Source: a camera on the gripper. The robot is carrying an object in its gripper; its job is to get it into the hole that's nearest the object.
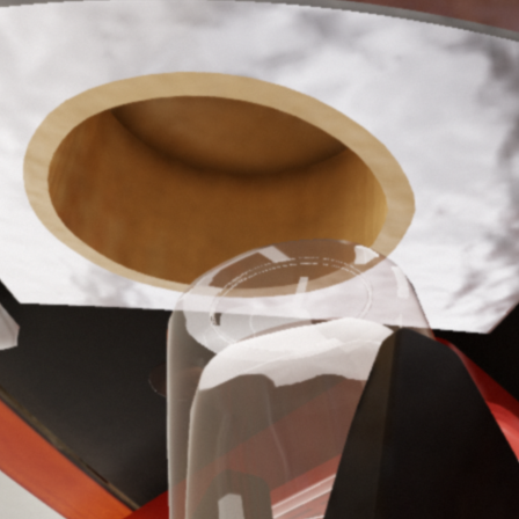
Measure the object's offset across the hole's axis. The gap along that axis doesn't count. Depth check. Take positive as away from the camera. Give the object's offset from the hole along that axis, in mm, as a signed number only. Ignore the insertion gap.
+19

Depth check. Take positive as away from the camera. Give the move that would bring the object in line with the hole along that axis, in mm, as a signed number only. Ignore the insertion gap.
-19

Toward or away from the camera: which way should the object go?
Toward the camera

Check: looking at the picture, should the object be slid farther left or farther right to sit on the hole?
Farther left

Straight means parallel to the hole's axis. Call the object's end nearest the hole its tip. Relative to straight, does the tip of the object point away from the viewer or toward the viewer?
away

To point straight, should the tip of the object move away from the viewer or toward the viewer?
toward

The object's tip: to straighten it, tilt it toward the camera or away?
Toward, by 9°.

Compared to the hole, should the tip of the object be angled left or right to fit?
Right.

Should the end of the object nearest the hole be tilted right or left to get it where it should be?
right
